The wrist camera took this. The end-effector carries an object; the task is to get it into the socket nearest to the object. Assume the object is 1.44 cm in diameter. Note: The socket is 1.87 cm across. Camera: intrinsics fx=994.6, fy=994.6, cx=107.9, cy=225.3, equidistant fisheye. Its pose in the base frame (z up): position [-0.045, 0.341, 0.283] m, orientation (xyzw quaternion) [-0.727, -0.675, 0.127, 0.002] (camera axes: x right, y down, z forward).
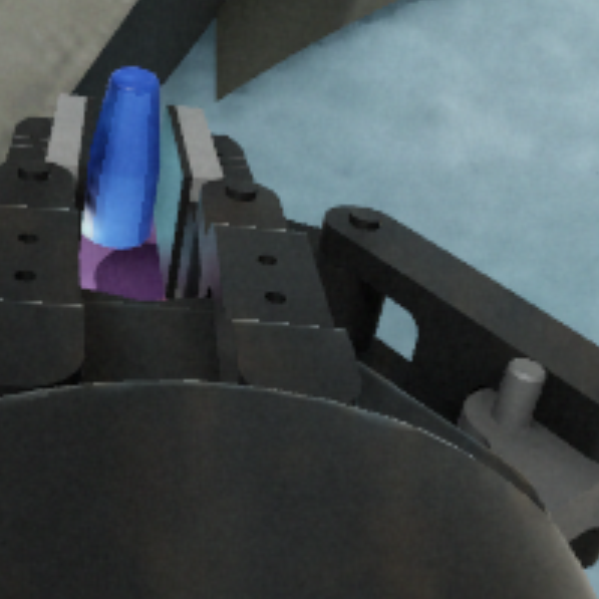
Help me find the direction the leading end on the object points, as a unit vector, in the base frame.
[0.67, -0.27, -0.69]
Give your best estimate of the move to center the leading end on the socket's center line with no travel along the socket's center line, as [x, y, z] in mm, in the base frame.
[0.0, 2.9, -0.1]
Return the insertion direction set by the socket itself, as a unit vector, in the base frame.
[0.63, -0.02, -0.77]
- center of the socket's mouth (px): (139, 272)
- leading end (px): (115, 227)
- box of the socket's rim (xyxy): [93, 242, 184, 305]
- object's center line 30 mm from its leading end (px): (133, 93)
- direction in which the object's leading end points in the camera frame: [-0.10, 0.80, 0.59]
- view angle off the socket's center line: 48°
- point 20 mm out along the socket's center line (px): (124, 196)
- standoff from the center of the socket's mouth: 12.7 mm
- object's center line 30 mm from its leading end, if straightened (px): (89, 99)
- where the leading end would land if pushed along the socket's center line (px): (125, 274)
